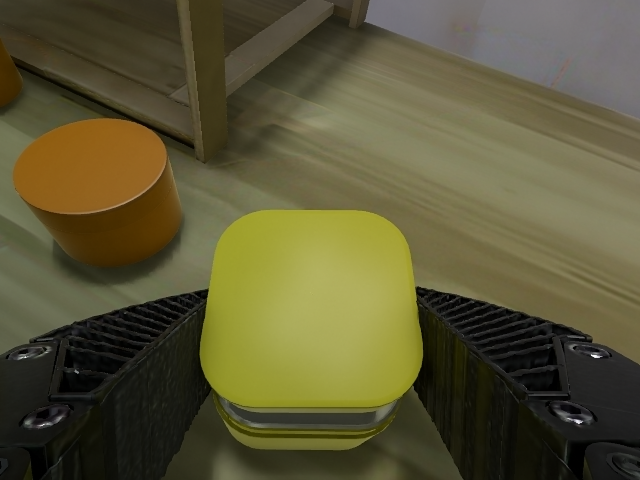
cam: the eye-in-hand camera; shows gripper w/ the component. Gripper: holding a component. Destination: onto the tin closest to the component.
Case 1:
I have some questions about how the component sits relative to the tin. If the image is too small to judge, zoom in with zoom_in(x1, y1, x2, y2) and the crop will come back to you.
zoom_in(180, 140, 520, 480)
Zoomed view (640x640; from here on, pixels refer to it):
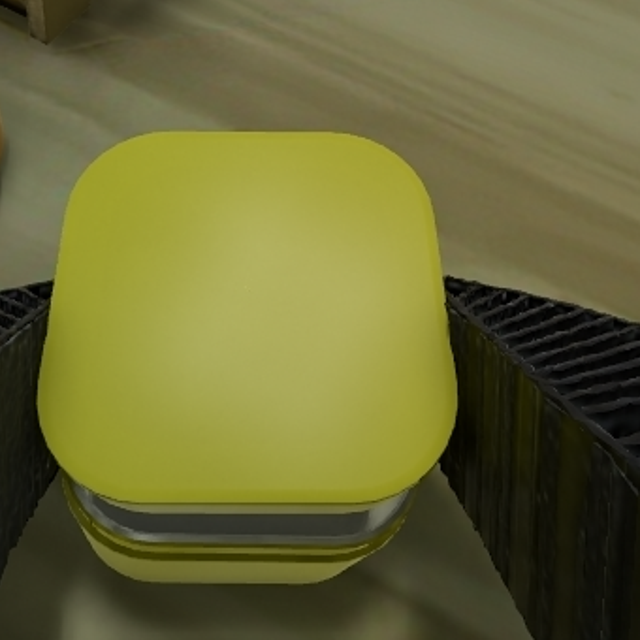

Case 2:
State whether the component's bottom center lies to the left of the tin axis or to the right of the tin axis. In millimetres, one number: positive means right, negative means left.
-1.4

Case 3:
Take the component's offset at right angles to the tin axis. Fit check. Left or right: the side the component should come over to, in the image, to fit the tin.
Right
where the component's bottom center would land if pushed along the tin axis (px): (244, 338)

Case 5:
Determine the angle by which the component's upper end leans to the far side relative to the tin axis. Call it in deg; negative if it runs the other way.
-7

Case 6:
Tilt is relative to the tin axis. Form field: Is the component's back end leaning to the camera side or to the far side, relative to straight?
The back end leans 7° to the camera side.

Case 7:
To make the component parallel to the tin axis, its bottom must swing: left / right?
left

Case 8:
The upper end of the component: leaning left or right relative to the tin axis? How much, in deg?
5° left
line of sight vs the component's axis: 20°
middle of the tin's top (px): (248, 363)
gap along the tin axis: 7.7 mm
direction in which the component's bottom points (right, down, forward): [-0.01, 0.50, 0.86]

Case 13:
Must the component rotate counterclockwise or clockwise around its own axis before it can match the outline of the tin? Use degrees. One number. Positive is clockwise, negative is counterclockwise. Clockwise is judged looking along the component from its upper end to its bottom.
0

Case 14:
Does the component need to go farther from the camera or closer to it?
Closer to the camera, by 4.0 mm.

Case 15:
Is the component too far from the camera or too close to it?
Too far from the camera, by 4.0 mm.
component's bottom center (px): (249, 317)
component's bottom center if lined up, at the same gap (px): (253, 343)
